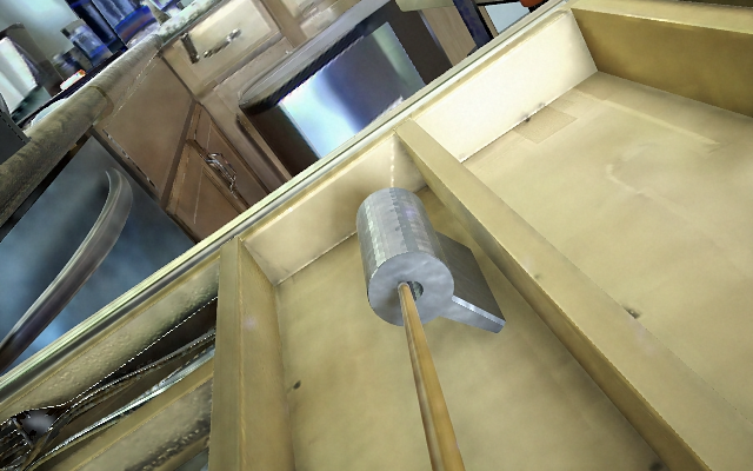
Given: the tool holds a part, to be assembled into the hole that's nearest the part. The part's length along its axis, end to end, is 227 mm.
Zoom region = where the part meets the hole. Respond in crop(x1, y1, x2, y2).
crop(360, 230, 480, 350)
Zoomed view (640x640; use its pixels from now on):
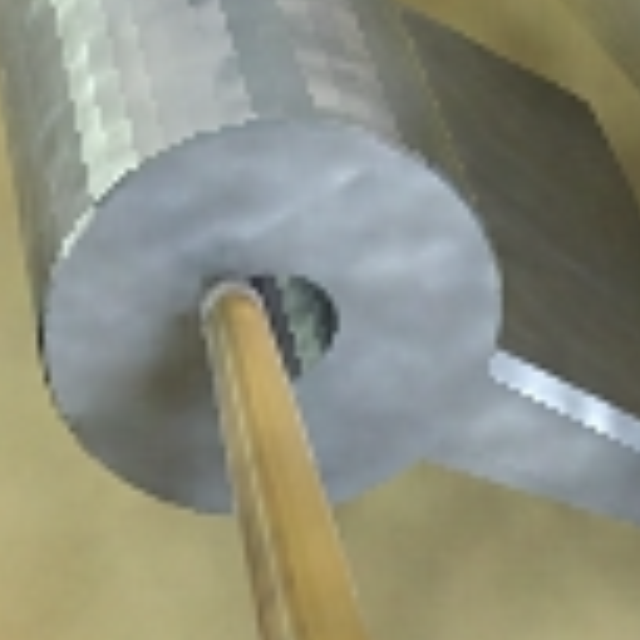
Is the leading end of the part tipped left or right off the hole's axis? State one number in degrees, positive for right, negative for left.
0
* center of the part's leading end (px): (231, 307)
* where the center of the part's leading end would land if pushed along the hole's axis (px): (225, 281)
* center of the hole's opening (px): (273, 329)
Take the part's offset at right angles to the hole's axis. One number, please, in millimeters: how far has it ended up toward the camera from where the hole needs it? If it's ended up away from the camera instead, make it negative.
+4 mm
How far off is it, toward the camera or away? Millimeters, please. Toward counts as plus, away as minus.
+4 mm
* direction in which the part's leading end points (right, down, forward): [-0.09, -0.45, 0.89]
